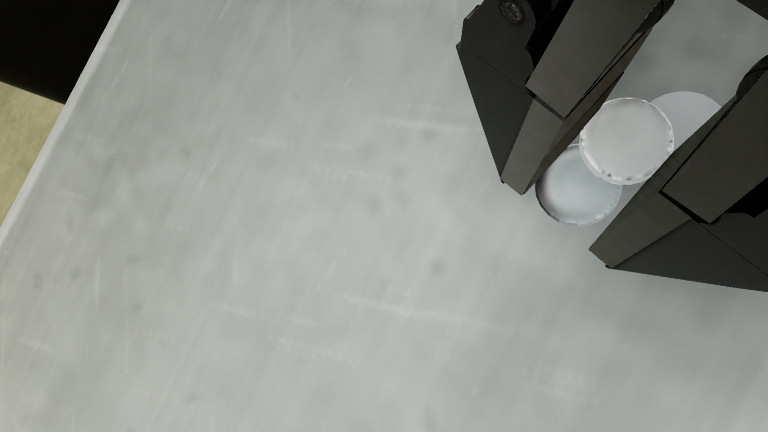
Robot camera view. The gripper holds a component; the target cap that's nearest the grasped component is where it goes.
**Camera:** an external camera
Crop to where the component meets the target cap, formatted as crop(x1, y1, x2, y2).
crop(468, 10, 768, 310)
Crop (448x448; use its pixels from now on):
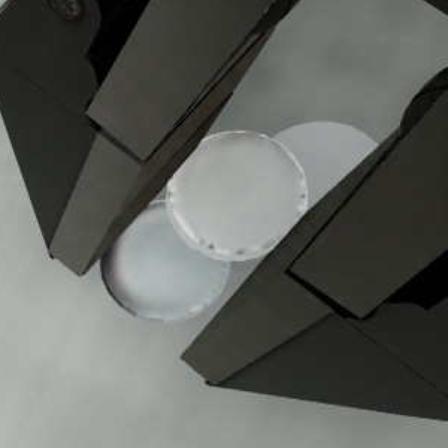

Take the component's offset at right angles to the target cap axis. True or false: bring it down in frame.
True

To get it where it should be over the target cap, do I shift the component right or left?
left

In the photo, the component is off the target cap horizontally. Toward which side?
The right side

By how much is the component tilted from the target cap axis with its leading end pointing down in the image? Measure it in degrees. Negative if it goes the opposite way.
1

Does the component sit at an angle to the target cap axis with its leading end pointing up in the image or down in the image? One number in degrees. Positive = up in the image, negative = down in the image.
-1
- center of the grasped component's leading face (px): [233, 197]
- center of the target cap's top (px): [163, 259]
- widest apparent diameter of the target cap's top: 132 px
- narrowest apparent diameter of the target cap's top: 123 px
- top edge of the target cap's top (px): [161, 198]
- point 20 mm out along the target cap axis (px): [164, 233]
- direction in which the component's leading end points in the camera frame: [0.24, 0.14, 0.96]
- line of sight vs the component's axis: 17°

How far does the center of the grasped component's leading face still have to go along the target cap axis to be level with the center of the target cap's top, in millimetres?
Can't tell exactly when looking along the axis: roughly 0 to 9 mm. A side view would settle it.
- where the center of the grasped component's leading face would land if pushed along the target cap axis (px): [232, 203]
